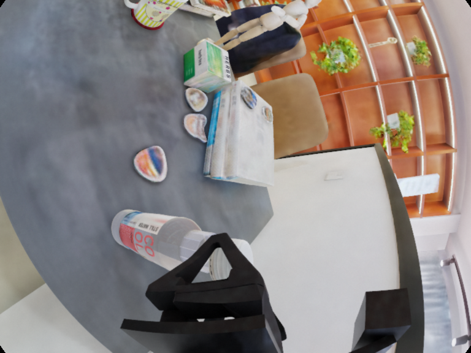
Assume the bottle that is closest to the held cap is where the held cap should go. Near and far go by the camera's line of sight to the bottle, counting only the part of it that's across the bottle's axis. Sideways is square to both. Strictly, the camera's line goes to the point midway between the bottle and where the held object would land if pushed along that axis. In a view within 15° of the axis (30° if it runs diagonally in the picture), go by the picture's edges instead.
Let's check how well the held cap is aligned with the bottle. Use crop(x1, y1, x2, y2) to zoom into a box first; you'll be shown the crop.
crop(150, 200, 250, 300)
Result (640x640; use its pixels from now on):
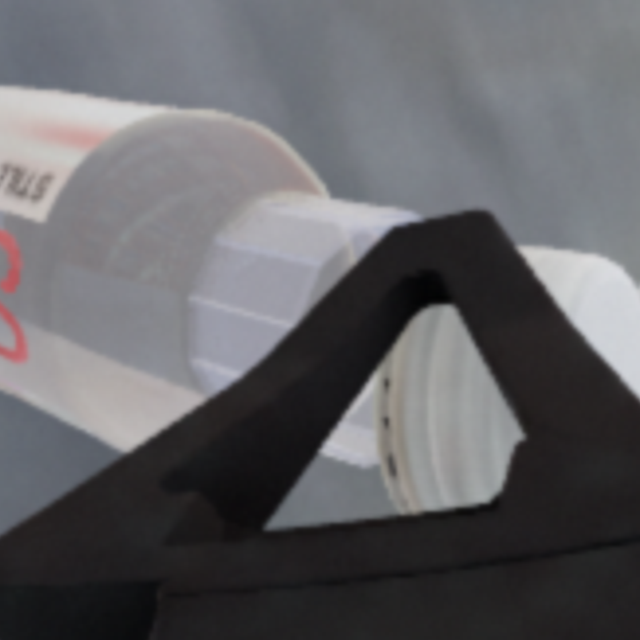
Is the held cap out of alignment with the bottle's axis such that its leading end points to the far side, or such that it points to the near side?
Near side
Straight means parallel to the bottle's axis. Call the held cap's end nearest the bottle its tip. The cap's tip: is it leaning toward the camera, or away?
toward
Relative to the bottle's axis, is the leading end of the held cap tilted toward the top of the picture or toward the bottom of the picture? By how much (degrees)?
Down, 11.4°
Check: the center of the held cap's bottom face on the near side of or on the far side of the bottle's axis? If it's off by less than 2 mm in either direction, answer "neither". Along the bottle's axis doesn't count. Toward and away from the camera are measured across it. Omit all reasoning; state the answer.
Far side
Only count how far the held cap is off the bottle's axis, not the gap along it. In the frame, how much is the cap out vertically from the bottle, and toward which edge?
6.3 mm, toward the bottom edge
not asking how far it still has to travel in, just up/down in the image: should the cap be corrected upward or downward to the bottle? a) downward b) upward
b
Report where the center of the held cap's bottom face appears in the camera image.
(444,400)
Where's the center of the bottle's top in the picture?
(387,340)
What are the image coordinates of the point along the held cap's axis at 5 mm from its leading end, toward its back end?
(477,401)
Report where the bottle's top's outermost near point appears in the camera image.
(291,312)
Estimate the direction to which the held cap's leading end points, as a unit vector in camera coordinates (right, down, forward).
[-0.92, 0.16, 0.36]
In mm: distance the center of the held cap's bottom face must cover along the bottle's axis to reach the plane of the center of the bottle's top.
5.7 mm
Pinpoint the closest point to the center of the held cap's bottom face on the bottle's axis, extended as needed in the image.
(418,347)
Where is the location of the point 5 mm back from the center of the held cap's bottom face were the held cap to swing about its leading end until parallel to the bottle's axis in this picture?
(472,408)
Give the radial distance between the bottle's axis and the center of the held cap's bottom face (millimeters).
9.9 mm
